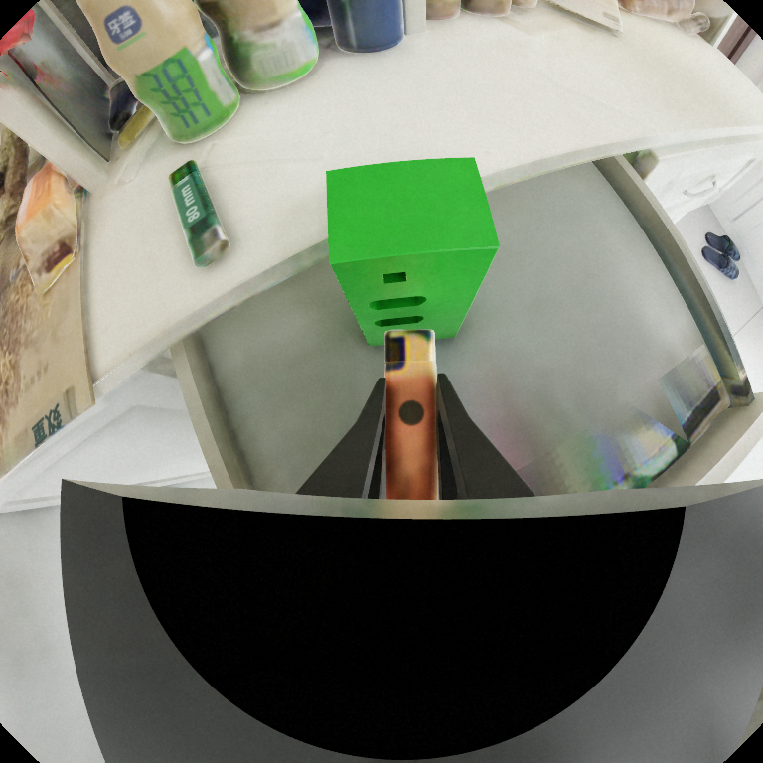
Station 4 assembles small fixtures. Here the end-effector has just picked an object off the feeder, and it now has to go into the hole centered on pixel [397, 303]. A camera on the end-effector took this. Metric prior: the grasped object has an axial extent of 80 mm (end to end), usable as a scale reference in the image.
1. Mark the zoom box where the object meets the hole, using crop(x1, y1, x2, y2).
crop(300, 210, 570, 480)
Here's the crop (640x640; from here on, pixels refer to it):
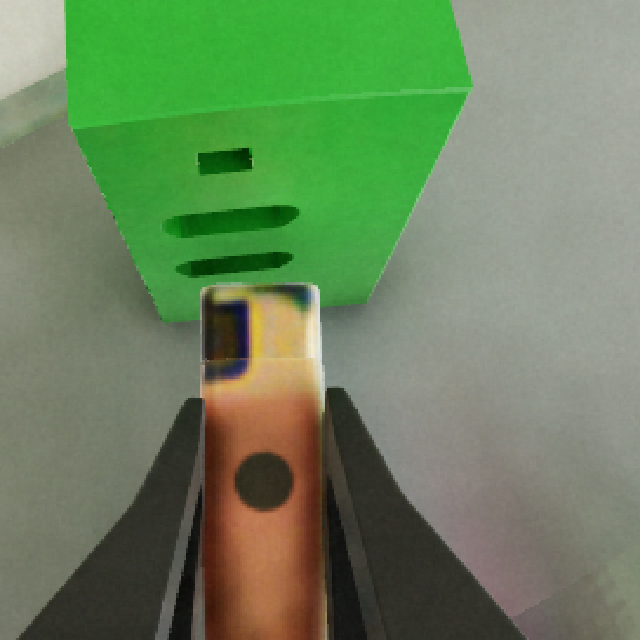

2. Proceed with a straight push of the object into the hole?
Not yet. Tilt the object's tail end 4.8° right, pivoting on its leading end. Move the object 3.9 mm left and 12.4 mm toward the camera. Then slide it straight in.
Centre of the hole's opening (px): [230, 221]
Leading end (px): [259, 288]
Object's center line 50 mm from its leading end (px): [265, 555]
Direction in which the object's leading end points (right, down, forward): [-0.01, -0.99, 0.11]
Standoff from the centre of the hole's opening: 9.4 mm
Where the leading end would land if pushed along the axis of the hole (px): [254, 241]
